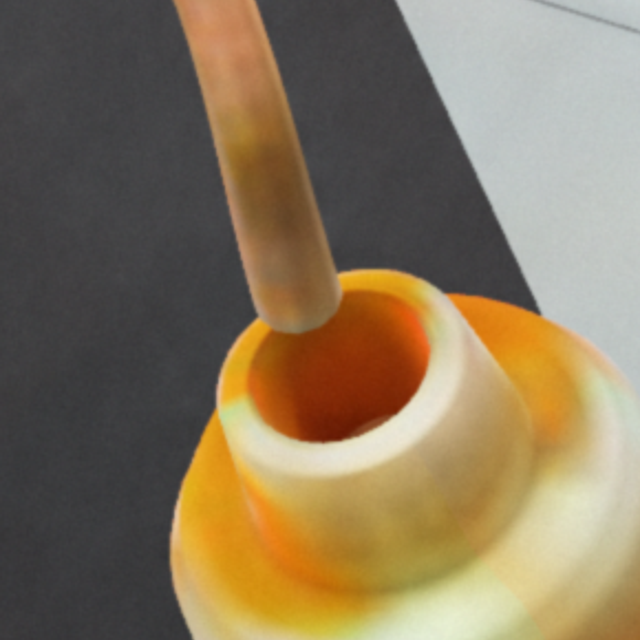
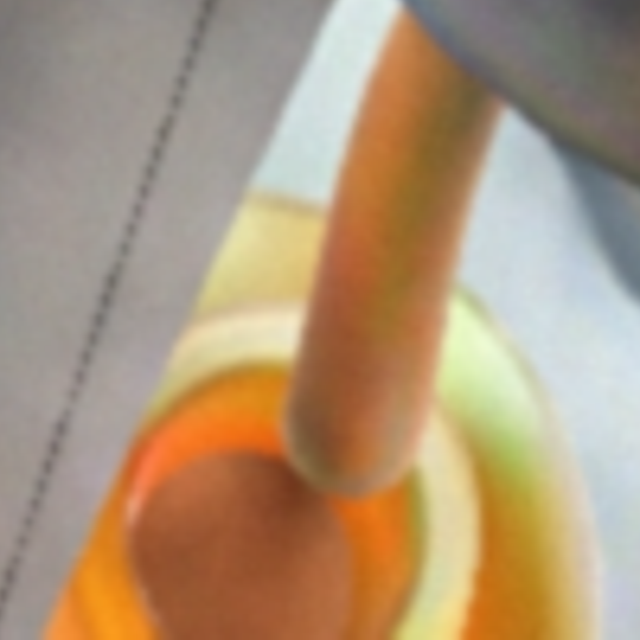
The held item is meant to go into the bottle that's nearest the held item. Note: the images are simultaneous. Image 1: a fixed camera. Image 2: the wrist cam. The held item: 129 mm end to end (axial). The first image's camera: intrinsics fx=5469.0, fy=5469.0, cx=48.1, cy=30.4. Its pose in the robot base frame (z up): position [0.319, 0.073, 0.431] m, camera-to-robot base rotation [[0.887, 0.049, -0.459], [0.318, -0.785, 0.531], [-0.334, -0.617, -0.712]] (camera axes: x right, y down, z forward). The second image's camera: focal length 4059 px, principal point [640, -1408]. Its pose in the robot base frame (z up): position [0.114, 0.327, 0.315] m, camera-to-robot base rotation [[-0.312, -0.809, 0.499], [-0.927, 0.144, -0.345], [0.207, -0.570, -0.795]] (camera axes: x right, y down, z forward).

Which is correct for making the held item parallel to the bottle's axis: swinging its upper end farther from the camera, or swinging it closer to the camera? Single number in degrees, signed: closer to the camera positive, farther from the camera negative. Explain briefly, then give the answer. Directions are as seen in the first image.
If it were straight, the held item would be seen about 41° from end-on
It's seen about 37° from end-on
Its upper end leans 41 - 37 = 4° closer to the camera, so its lower end points farther from the camera
So: -4

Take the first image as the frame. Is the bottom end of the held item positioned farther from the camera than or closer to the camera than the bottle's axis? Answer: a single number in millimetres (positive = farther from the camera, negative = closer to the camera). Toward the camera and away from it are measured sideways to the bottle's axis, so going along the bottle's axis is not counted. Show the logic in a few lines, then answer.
The first image: lower end at [301, 303], bottle at [339, 367]
The second image: lower end at [349, 426], bottle at [277, 521]
Let g be the gap along the axis, d the offset away from the first image's camera, and s the offset to the right in the first image
s ≈ -0.3 mm
In the first image it looks 5.7 mm out along the axis: 0.64 g + 0.77 d = 5.7
In the second image it looks 5.1 mm out along the axis: 0.22 g - 0.97 d - 0.05 s = 5.1
Solving: g = 12.0 mm, d = -2.5 mm
So: -2.5
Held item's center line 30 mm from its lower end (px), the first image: [200, 78]
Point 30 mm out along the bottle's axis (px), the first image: [221, 138]
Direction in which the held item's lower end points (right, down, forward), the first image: [0.28, 0.59, 0.76]
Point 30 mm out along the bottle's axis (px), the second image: [371, 387]
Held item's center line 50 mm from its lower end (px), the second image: [563, 40]
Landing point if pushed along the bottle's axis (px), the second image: [312, 478]
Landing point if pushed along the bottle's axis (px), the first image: [347, 392]
